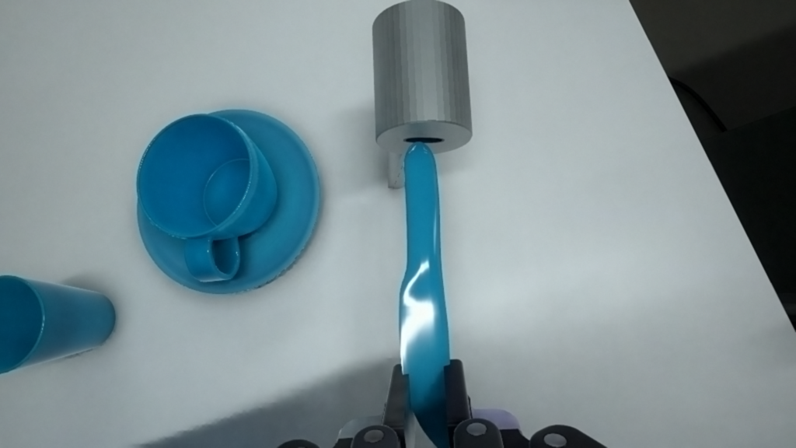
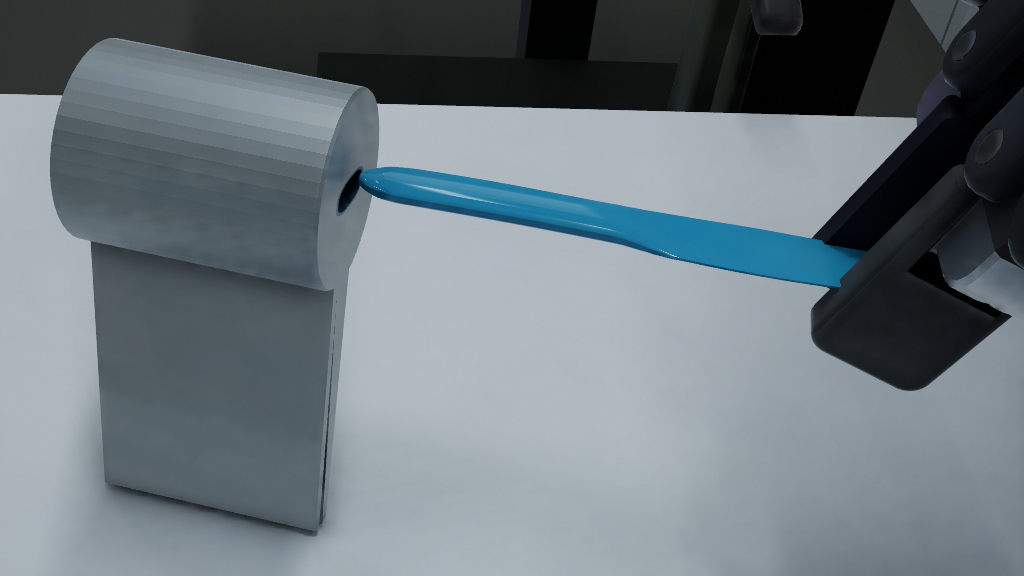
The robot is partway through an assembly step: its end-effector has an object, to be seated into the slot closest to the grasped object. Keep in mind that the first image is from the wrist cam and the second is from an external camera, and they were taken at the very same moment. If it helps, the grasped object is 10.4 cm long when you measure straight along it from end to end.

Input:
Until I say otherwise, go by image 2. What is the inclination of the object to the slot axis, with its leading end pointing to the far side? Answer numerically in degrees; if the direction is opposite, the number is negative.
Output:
1

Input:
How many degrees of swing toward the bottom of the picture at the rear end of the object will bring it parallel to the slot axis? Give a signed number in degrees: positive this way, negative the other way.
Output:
1

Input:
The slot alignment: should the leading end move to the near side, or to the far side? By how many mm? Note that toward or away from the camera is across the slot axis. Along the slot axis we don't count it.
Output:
4.5 mm to the far side

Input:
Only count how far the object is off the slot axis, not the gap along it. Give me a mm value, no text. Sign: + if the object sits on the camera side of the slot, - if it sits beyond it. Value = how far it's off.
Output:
4.5
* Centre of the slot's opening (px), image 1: [423, 140]
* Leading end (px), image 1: [418, 142]
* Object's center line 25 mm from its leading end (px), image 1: [421, 209]
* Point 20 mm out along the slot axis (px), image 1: [426, 192]
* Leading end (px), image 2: [361, 177]
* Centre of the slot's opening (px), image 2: [350, 190]
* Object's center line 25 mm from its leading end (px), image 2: [504, 203]
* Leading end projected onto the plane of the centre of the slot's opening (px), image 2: [347, 174]
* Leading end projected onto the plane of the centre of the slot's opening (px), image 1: [418, 136]
